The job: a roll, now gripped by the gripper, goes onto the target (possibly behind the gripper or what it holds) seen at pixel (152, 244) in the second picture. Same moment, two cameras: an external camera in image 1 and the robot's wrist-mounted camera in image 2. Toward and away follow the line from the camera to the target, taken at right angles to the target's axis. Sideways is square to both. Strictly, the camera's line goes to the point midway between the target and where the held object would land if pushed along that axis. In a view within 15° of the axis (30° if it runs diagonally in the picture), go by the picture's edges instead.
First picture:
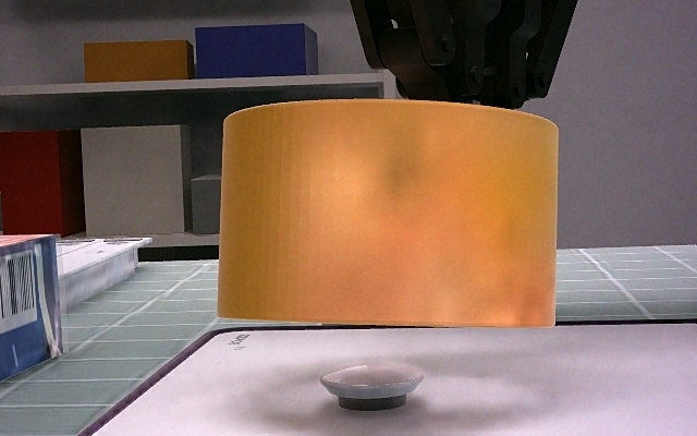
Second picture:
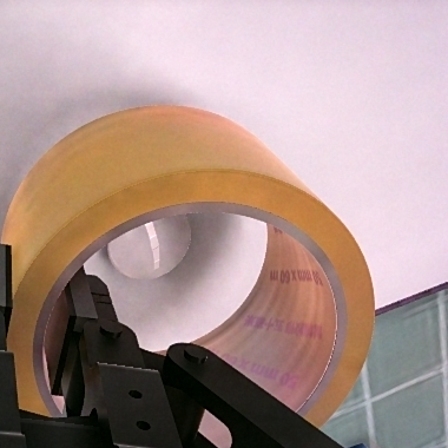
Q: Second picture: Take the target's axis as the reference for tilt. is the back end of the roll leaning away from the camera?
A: no
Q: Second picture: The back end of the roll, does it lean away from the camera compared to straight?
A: No
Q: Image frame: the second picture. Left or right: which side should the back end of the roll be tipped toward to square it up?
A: Right
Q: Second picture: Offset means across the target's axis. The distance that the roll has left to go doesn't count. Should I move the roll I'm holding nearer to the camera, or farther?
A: I should move it farther.
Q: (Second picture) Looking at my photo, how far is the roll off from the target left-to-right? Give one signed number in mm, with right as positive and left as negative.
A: -2.1 mm
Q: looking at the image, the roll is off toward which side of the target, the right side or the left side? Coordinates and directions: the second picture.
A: the left side
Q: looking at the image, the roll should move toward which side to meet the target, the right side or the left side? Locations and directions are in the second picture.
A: the right side
